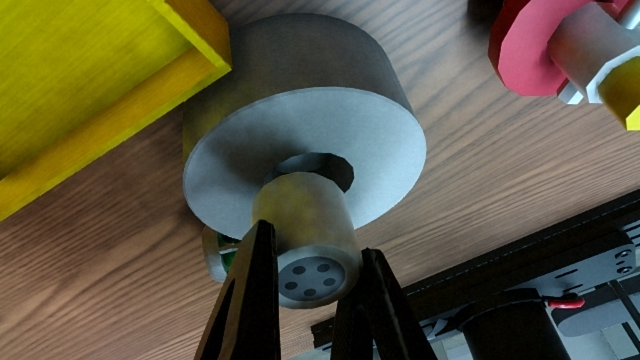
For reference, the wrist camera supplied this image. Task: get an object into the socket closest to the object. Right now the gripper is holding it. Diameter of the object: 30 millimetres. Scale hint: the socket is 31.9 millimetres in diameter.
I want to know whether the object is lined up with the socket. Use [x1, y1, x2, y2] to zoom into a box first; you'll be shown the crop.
[180, 80, 460, 360]
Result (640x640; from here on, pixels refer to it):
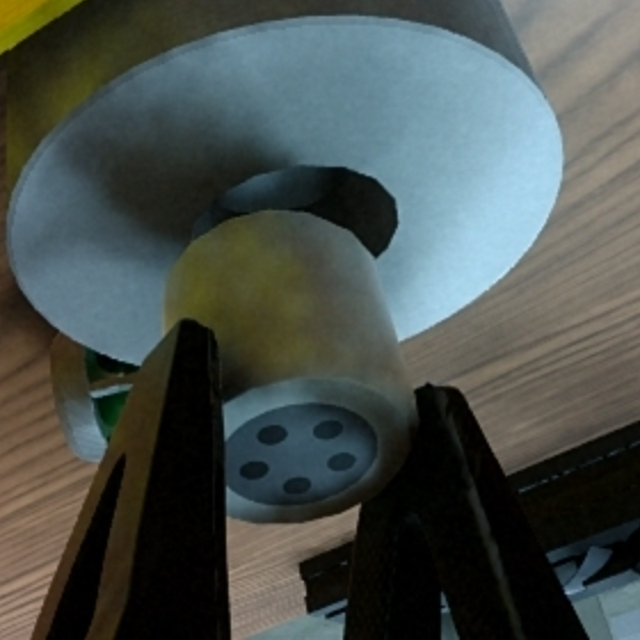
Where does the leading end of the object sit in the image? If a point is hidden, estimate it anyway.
[269, 286]
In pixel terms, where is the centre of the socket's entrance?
[295, 236]
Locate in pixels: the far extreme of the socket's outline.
[306, 294]
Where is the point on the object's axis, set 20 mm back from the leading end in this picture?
[287, 393]
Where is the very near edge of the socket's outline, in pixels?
[283, 167]
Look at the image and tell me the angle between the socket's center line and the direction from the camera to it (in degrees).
53°
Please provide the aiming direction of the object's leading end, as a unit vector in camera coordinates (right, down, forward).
[-0.15, -0.63, 0.77]
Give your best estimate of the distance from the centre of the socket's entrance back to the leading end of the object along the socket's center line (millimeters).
11 mm
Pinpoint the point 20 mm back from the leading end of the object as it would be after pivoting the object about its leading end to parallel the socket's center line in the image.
[294, 412]
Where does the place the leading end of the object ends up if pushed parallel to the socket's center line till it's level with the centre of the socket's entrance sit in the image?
[258, 225]
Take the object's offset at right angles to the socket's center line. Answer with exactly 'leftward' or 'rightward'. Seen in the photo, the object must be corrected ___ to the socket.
rightward
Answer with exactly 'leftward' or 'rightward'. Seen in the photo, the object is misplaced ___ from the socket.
leftward
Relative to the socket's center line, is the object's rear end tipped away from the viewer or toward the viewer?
Toward
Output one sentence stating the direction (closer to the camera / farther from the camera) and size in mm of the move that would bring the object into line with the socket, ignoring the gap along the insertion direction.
Move it 5 mm farther from the camera.
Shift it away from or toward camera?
Away
